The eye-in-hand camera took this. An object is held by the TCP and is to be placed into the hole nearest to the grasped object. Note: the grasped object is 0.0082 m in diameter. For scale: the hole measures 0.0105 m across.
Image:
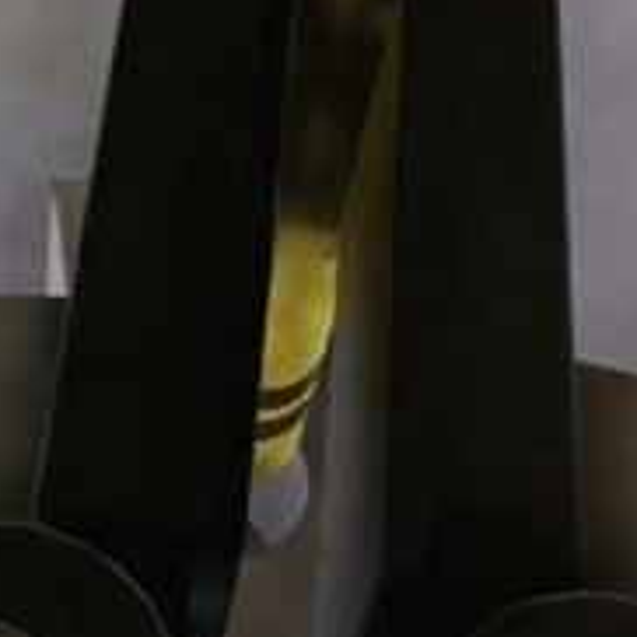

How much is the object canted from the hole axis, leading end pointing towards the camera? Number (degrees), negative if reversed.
+4
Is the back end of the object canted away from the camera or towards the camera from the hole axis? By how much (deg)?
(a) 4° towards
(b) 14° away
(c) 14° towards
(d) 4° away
d
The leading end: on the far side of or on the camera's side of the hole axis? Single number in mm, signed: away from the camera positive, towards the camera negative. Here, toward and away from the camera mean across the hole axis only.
+3.2
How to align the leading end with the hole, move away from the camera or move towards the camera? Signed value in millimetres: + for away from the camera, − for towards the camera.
-3.2
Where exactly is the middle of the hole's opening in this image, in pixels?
(228, 479)
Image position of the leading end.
(237, 428)
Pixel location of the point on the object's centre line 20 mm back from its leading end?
(273, 265)
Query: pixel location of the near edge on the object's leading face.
(223, 483)
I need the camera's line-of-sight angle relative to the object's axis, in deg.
28
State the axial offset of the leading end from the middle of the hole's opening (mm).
1.1
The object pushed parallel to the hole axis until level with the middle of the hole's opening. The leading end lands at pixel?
(235, 435)
